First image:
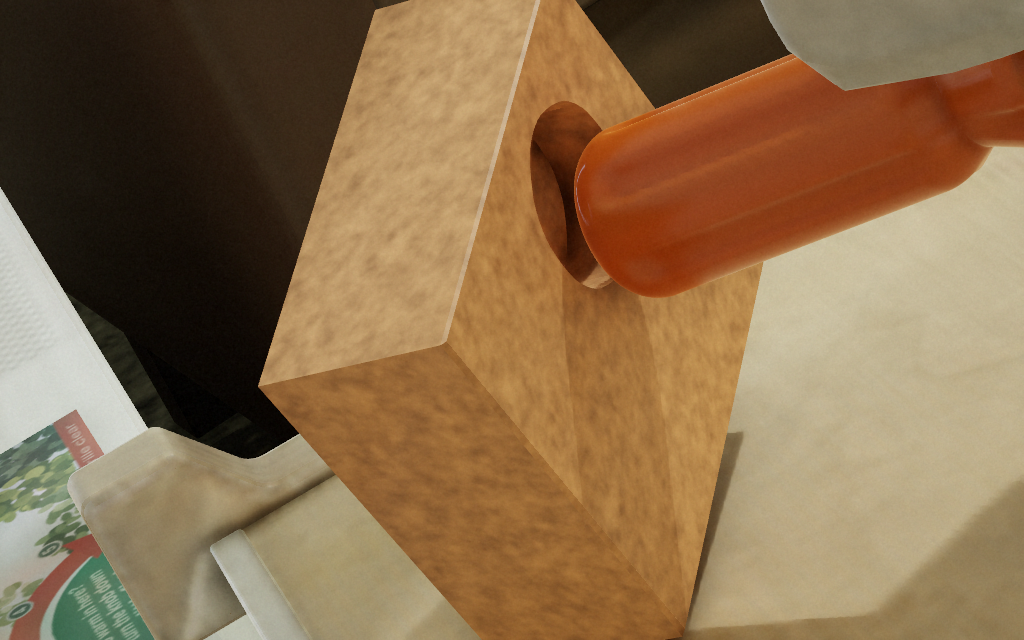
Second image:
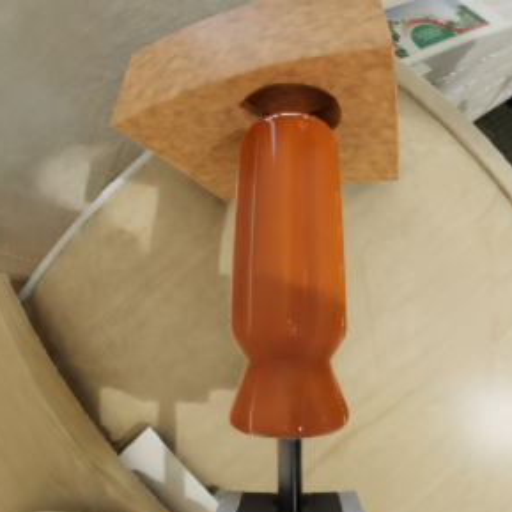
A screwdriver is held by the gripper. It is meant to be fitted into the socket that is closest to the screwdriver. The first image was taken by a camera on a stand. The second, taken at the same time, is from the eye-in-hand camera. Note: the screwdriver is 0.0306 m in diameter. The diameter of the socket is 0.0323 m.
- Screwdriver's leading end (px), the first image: (617, 220)
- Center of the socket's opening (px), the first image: (581, 194)
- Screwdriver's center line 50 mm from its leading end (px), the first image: (861, 125)
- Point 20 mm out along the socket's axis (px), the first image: (683, 169)
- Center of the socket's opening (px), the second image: (289, 116)
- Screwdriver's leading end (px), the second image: (289, 137)
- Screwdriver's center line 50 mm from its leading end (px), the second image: (288, 283)
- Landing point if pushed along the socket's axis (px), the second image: (289, 127)
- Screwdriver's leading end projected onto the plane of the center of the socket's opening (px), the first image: (596, 225)

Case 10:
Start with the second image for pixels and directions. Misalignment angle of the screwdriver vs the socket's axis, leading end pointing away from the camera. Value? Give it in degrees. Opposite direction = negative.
8

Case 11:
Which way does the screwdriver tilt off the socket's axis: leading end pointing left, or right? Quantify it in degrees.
Right, 1°

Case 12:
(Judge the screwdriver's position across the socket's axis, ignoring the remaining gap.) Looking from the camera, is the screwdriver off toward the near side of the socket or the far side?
Far side

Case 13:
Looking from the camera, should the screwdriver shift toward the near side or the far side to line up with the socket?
Near side

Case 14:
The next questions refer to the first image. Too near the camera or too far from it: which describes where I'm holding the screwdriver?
Too far from it.

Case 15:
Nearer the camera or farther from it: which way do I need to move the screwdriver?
Nearer the camera.
